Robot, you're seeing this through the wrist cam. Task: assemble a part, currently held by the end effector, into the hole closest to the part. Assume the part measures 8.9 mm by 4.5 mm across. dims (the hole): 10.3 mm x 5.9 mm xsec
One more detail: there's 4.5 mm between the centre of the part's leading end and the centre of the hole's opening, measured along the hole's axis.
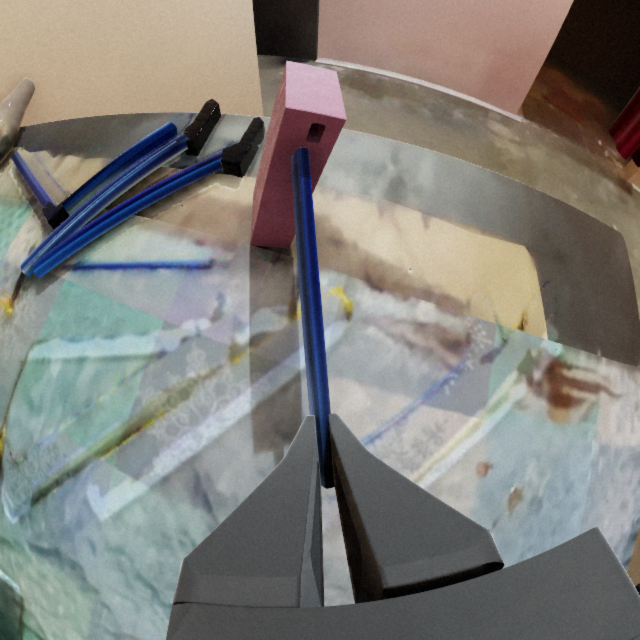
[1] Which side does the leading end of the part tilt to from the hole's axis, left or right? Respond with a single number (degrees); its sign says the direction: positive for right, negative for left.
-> -1

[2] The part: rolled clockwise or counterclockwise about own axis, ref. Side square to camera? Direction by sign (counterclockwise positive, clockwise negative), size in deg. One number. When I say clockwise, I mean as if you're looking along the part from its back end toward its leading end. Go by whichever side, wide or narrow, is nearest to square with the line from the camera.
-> -26

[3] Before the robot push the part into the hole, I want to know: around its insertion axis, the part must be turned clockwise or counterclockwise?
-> Counterclockwise

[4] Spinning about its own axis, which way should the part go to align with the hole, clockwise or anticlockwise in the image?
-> It should go anticlockwise.

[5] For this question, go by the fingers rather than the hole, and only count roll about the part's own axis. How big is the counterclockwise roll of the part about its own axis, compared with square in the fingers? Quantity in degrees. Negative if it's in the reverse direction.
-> -26

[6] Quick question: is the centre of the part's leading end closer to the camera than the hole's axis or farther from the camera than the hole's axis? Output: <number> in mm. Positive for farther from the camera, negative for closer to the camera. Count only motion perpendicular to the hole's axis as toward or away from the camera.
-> 7

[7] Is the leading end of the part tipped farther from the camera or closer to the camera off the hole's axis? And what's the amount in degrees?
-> 14° closer

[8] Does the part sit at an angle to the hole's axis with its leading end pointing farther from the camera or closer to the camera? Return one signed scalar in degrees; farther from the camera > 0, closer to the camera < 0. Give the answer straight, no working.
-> -14

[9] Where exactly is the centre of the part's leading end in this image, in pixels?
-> (299, 153)

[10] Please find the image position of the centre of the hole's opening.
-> (315, 133)

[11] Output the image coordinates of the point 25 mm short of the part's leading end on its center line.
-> (303, 206)

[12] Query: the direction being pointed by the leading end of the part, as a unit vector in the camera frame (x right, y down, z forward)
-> [-0.08, -0.99, 0.10]

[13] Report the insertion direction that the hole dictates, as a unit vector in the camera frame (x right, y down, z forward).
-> [-0.06, -0.94, 0.34]

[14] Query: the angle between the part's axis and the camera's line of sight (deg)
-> 55

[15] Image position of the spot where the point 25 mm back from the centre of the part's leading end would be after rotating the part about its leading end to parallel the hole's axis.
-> (301, 197)

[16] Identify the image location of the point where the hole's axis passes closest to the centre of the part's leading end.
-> (316, 139)

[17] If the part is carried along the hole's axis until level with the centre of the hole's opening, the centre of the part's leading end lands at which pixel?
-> (299, 146)
